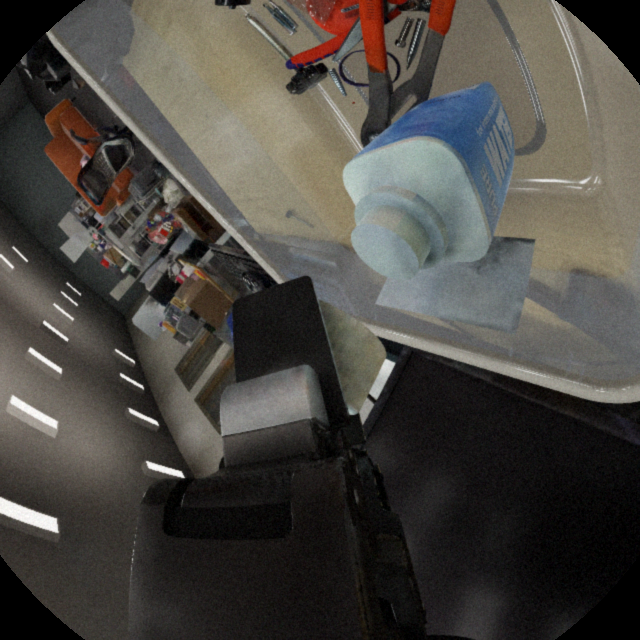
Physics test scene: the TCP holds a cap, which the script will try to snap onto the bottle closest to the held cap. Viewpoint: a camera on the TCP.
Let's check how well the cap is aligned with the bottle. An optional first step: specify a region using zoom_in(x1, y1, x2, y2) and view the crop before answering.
zoom_in(210, 170, 480, 440)
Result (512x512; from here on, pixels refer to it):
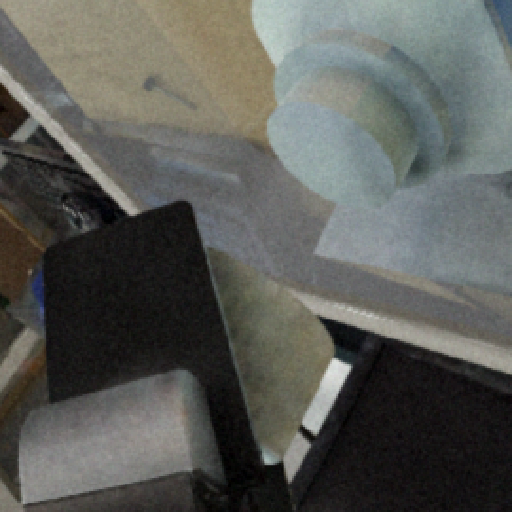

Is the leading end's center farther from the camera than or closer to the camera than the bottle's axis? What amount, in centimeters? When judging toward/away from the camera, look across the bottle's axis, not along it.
0.17 cm farther

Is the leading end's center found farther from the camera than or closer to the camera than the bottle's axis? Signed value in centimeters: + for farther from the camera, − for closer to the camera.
0.17

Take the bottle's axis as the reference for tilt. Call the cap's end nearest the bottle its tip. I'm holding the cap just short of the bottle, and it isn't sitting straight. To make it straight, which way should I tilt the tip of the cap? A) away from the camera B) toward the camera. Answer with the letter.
B

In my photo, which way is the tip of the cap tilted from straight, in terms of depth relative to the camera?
Away from the camera

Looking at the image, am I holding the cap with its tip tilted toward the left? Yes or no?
Yes

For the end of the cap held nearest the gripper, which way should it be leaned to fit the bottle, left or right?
left
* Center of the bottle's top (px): (329, 159)
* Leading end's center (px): (224, 304)
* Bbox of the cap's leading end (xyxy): [121, 230, 334, 364]
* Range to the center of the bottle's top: 10.1 cm
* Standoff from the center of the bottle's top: 3.47 cm
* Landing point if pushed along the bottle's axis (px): (324, 161)
